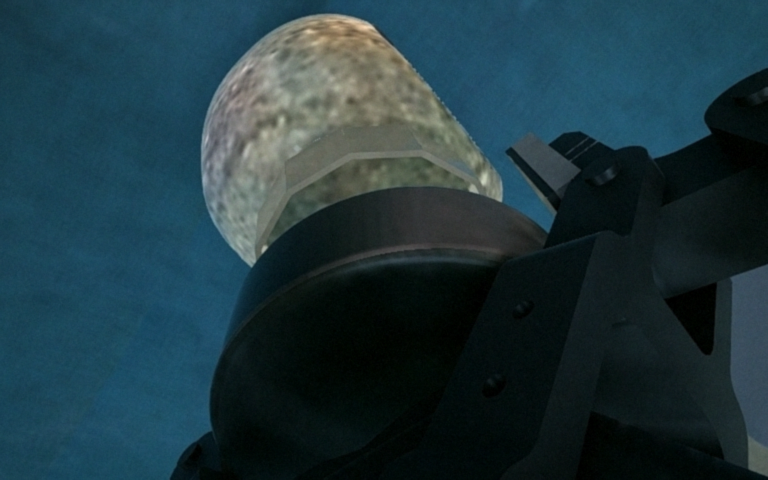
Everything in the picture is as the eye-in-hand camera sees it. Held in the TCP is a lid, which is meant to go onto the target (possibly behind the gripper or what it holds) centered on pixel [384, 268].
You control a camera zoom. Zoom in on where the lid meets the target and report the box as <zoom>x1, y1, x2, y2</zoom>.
<zoom>110, 20, 570, 480</zoom>
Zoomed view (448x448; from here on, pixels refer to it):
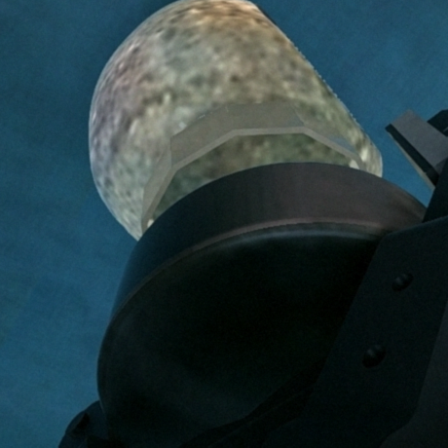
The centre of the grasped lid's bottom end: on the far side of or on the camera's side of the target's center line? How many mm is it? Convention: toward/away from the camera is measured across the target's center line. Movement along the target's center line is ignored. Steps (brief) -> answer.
Leading end at (290, 310), target at (266, 241)
Gap along the axis ≈ 24.3 mm
Pushed straight on, it lands at (268, 242)
Its miss has a component of 1.1 px away from the camera
Scale that way ≈ 3.42 px/mm
Offset = 1.1 / 3.42 = 0.3 mm
So: 0.3 mm to the far side
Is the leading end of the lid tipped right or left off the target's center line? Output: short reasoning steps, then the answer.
Leading end at (290, 310)
10 mm back along its center line: (296, 348)
If it were straight, that would be at (302, 347)
The difference has a component of 6.1 px left
At about 5.57 px/mm, that's 6.1 / 5.57 = 1.1 mm
Its tail end leans asin(1.1 / 10) = 6° that way, so its leading end points right
So: right
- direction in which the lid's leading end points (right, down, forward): [-0.06, -0.51, 0.85]
